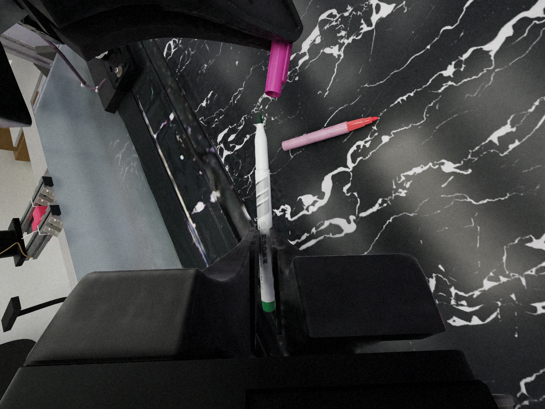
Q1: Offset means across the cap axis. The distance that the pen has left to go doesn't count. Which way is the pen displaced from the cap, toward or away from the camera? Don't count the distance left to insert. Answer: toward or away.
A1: toward

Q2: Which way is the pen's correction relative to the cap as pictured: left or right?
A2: Right

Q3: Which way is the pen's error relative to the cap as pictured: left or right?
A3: Left

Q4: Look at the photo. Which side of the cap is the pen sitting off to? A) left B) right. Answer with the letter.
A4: A

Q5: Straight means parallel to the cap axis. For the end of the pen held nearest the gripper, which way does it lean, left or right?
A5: right

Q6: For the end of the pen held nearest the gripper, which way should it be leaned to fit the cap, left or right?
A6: left
